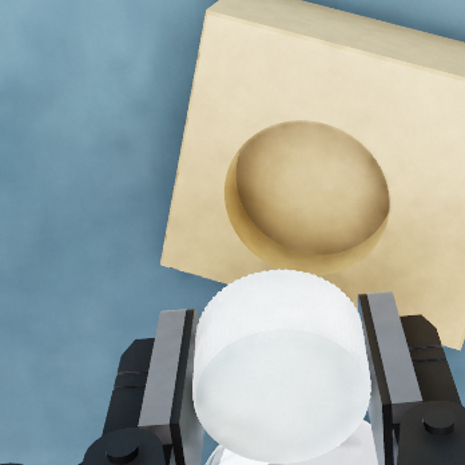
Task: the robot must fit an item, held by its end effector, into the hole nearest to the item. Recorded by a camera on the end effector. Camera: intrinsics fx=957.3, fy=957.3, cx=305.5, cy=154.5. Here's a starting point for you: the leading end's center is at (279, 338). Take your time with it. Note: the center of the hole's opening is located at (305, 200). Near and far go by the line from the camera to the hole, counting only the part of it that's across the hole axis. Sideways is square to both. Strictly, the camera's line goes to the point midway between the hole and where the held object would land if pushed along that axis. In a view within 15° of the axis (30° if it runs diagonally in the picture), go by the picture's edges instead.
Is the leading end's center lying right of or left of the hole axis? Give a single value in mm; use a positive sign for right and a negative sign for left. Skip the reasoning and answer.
6
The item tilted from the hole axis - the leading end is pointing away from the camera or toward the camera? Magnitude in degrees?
toward, 1.6 degrees
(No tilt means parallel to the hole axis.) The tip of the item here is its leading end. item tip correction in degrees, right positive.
14.1
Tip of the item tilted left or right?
Left
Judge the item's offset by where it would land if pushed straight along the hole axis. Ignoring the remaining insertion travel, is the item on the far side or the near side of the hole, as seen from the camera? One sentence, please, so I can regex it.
It is on the far side.
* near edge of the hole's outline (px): (335, 127)
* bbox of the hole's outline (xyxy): [224, 120, 389, 275]
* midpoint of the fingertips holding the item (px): (281, 358)
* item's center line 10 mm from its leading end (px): (281, 372)
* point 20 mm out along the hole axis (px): (288, 238)
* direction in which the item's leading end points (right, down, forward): [-0.05, -0.45, 0.89]
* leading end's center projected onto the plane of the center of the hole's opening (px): (307, 266)
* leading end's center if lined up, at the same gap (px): (277, 264)
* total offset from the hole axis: 16 mm
